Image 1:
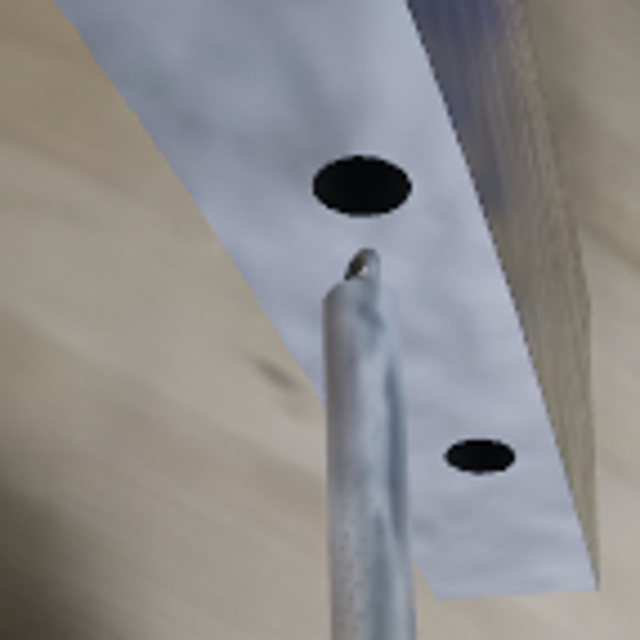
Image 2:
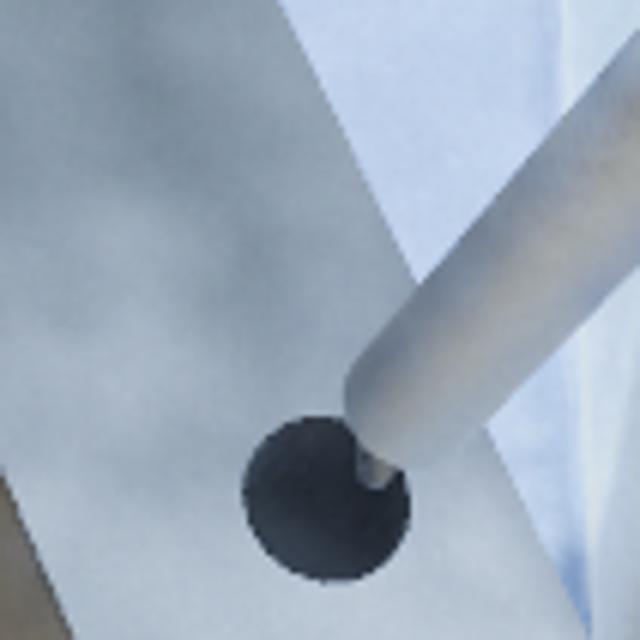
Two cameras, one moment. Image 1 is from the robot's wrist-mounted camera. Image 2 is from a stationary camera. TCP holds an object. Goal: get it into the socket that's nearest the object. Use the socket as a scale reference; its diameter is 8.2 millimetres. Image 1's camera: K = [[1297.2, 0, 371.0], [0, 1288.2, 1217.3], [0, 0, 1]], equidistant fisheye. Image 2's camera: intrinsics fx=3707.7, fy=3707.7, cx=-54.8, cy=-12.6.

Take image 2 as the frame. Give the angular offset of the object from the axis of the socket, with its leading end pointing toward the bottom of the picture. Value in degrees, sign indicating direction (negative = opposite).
2
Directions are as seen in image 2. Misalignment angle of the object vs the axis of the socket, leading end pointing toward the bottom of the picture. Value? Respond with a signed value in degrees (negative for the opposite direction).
2
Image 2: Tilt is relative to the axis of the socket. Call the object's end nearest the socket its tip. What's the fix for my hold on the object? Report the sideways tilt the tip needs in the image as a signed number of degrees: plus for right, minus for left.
3°
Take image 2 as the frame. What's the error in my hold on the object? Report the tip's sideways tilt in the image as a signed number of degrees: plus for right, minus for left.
-3°
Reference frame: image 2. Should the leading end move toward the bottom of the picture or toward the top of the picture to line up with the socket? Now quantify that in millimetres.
0.1 mm down
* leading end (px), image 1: (359, 254)
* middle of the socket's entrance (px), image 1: (362, 187)
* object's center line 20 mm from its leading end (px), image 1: (366, 446)
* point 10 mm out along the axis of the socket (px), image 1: (358, 270)
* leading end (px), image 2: (370, 444)
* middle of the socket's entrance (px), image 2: (327, 499)
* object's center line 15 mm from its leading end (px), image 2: (476, 328)
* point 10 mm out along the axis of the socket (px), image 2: (380, 436)
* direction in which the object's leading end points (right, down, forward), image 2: [-0.19, 0.43, 0.88]
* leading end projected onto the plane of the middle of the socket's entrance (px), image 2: (326, 496)
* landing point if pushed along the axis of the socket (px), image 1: (362, 186)
